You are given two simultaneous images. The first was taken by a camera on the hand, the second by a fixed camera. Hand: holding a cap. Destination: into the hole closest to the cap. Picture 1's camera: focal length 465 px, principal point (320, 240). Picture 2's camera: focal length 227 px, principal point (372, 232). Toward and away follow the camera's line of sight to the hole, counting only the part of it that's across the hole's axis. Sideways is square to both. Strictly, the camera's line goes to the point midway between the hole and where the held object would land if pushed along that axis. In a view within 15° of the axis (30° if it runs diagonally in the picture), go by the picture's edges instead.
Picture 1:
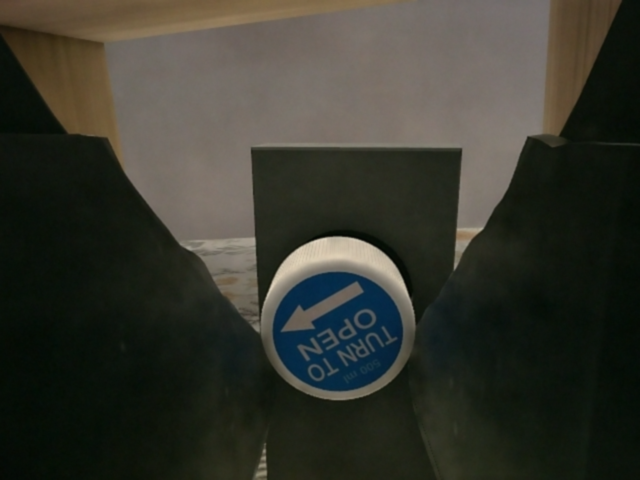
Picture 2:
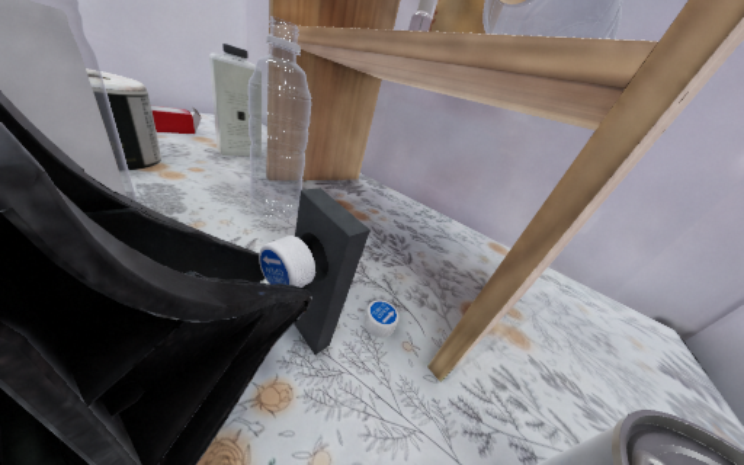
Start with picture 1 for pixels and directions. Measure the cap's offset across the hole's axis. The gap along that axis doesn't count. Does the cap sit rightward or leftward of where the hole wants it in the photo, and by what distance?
Leftward, 1 mm

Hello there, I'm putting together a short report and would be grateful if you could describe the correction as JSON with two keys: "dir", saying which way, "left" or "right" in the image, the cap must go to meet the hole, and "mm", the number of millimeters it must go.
{"dir": "right", "mm": 1}

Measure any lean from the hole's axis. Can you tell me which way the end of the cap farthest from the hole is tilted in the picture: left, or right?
Right

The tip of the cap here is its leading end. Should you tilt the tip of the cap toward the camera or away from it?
toward

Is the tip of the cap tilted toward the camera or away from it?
away

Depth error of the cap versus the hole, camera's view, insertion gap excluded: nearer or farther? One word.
nearer
